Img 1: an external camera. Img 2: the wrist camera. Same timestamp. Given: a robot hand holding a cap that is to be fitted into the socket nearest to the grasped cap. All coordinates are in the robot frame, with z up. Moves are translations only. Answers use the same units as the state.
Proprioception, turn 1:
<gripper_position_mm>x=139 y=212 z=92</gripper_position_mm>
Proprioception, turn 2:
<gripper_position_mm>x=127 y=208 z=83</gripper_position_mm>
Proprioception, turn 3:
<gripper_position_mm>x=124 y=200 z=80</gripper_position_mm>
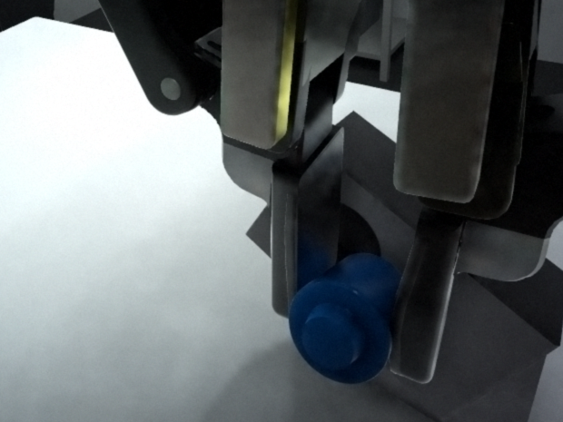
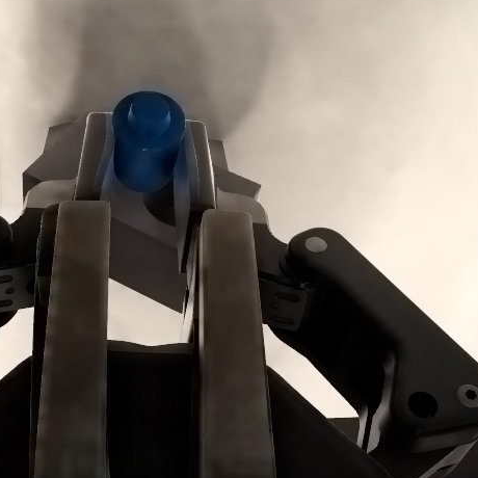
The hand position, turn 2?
x=127 y=208 z=83

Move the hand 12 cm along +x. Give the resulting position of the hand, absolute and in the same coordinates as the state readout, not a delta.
x=244 y=200 z=80
